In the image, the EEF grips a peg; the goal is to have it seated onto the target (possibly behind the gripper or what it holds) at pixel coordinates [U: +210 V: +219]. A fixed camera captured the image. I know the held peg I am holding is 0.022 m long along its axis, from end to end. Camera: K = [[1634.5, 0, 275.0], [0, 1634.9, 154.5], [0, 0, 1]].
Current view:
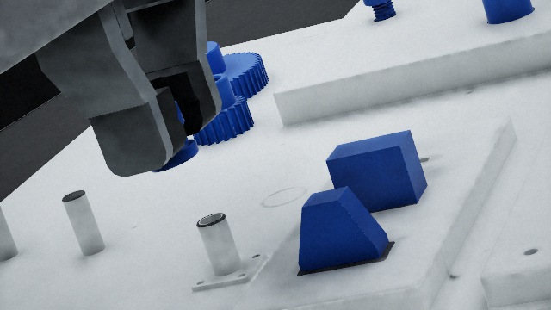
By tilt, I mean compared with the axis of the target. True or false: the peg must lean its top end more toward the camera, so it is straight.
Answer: True

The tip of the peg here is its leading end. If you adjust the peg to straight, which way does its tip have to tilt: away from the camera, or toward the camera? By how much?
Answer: Away from the camera, 3 degrees

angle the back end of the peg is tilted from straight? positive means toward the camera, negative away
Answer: -3°

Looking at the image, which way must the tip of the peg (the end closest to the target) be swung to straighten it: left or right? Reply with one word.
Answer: left

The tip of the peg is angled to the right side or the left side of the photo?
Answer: It is angled to the right side.

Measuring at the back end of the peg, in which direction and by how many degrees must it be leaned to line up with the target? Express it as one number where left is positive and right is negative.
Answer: -4°

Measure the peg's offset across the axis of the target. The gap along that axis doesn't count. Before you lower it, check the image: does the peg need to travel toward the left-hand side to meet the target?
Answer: No

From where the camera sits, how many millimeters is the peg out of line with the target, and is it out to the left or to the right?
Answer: 4 mm, to the left

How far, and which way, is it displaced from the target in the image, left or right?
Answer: 4 mm left
